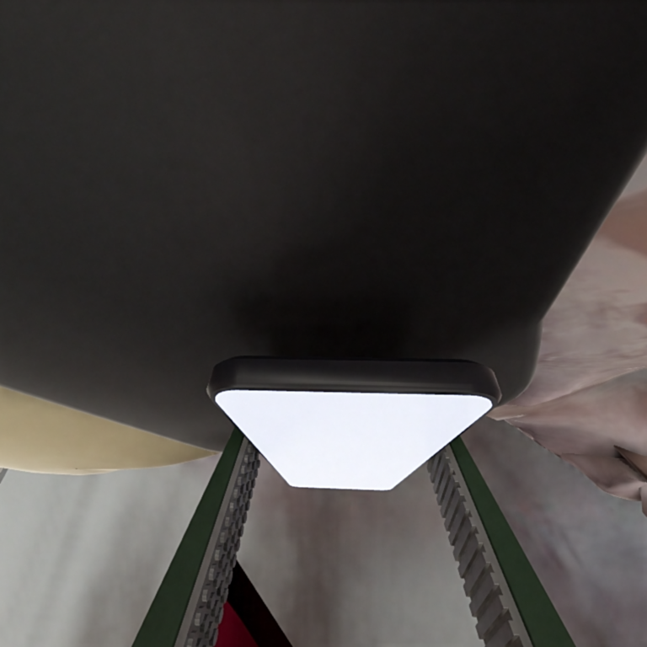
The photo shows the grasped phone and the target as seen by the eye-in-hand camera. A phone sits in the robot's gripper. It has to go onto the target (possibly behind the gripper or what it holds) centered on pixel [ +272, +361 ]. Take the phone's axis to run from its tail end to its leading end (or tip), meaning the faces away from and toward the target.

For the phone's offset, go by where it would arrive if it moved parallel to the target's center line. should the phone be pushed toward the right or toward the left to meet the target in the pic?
toward the left
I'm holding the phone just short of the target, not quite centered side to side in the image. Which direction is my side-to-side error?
Rightward.
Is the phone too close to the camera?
No.
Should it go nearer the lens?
Yes
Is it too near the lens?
No
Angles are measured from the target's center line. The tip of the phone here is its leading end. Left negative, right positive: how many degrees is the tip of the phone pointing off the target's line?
3°
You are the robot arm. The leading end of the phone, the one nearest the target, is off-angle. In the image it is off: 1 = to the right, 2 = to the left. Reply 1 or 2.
1
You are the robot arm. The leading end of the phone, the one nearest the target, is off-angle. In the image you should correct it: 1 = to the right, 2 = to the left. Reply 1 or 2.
2
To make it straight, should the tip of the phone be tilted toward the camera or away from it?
The tip should be tilted 2° away from the camera.
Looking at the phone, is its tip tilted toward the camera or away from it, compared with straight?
toward
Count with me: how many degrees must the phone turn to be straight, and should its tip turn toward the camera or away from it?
2 degrees, away from the camera.
